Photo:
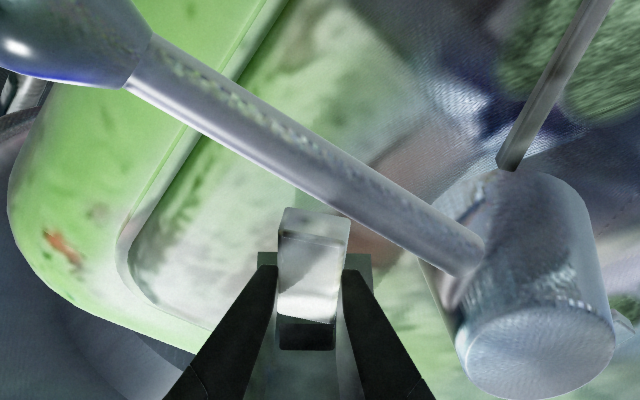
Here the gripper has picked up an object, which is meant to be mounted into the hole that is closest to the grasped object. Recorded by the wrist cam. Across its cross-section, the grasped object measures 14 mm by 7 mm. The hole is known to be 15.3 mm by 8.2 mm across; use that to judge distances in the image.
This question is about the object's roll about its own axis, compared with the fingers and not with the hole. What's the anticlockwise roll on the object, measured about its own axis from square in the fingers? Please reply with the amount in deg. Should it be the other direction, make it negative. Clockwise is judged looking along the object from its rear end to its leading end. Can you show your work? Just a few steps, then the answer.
Across its leading end, its midline runs from (279, 302) to (336, 314)
Square in the fingers, that would run from (278, 306) to (336, 309)
So it's rolled about 10° clockwise
=> -10
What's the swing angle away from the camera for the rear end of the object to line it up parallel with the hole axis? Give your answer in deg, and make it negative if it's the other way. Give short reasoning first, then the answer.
Leading end at (307, 308)
30 mm back along its center line: (313, 234)
If it were straight, that would be at (312, 232)
The difference has a component of 1.4 px nearer to the camera
At about 3.89 px/mm, that's 1.4 / 3.89 = 0.4 mm
Its rear end leans asin(0.4 / 30) = 1° that way, so its leading end points further from the camera
=> 1
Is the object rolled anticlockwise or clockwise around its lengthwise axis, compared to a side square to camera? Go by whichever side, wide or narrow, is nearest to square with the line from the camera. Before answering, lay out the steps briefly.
Across its leading end, its midline runs from (279, 302) to (336, 314)
Square to the camera, that would run from (278, 305) to (336, 310)
So it's rolled about 8° clockwise
=> Clockwise
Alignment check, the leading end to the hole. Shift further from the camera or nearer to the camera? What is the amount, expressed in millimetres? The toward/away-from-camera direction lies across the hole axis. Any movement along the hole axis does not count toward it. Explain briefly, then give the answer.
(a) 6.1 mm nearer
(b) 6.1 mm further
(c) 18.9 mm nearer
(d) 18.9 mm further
Leading end at (307, 308), hole at (306, 336)
Gap along the axis ≈ 25.3 mm
Pushed straight in, it lands at (304, 357)
Its miss has a component of 20.3 px nearer to the camera
Scale that way ≈ 3.34 px/mm
Offset = 20.3 / 3.34 = 6.1 mm
=> b
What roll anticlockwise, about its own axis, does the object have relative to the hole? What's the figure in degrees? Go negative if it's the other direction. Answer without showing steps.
-12
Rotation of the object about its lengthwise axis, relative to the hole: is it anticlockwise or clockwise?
Clockwise
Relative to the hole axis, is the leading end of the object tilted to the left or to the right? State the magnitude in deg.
0 deg
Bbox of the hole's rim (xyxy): [278, 323, 335, 350]
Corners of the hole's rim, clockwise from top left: (279, 323), (334, 324), (335, 350), (278, 350)
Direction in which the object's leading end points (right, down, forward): [-0.06, 0.63, 0.77]
